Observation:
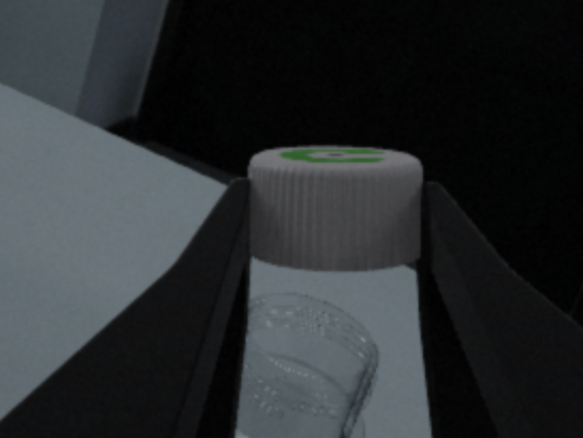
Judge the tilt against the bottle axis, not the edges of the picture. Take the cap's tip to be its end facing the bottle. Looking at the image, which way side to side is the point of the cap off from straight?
Right
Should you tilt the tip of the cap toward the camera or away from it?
away
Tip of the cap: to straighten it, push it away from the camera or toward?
Away
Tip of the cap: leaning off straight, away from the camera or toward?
Toward
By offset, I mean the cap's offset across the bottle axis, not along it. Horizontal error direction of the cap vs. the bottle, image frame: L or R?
L
